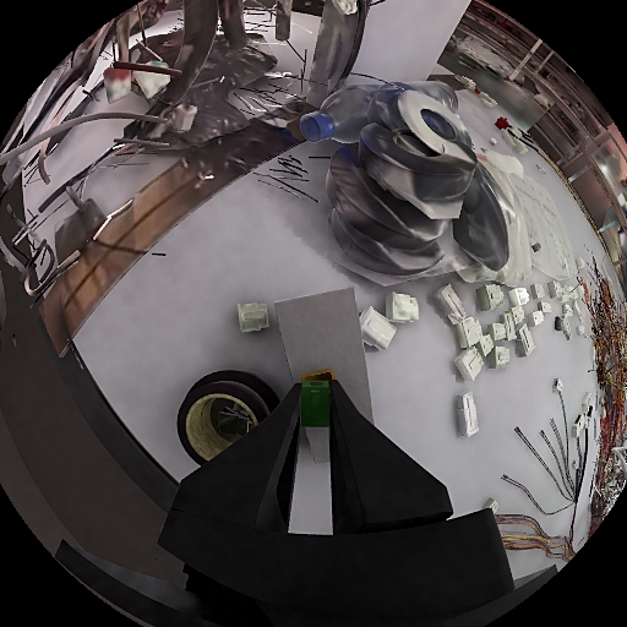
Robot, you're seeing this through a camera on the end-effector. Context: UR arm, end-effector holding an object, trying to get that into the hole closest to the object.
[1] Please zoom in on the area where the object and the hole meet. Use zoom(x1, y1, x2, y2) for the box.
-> zoom(270, 330, 400, 460)
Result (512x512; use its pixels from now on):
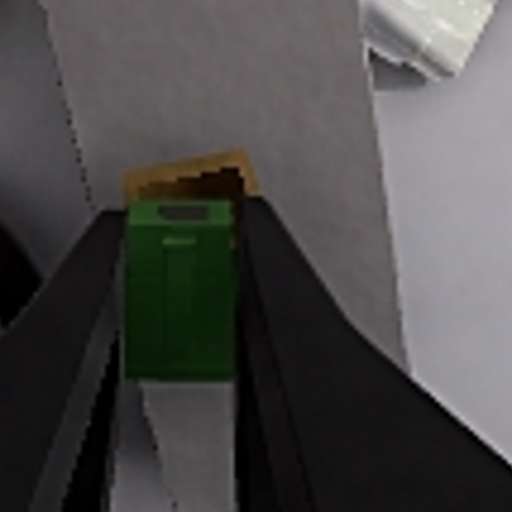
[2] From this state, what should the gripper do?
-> Tilt the object's tail end 3° to the right, pivoting on its leading end. Roll it 11° anticlockwise, as seen from its tail end. Shift the object 3.1 mm to the right and 1.8 mm nearer to the camera. Then push it straight in.
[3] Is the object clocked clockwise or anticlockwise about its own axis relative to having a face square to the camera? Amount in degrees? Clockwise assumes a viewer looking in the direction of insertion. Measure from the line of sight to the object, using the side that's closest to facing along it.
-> 2° anticlockwise
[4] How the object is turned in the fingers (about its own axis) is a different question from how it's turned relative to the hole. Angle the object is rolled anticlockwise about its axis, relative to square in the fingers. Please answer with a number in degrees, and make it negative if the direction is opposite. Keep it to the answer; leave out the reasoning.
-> +1
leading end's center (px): [180, 272]
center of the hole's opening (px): [203, 253]
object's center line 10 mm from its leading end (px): [178, 312]
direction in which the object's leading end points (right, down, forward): [0.03, -0.14, 0.99]
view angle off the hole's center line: 28°
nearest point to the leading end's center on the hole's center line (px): [203, 257]
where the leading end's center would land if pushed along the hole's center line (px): [180, 268]
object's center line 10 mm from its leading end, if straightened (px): [184, 313]
